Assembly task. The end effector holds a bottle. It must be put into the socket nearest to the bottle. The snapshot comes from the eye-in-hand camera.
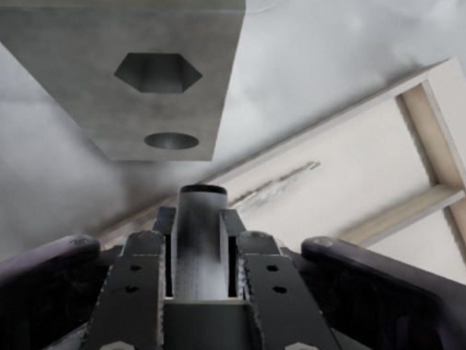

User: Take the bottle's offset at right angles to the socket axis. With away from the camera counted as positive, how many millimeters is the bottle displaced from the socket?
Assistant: -9 mm
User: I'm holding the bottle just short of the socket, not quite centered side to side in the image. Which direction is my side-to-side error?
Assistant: Rightward.
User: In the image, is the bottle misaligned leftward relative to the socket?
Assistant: No
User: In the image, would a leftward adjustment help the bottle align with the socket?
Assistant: Yes
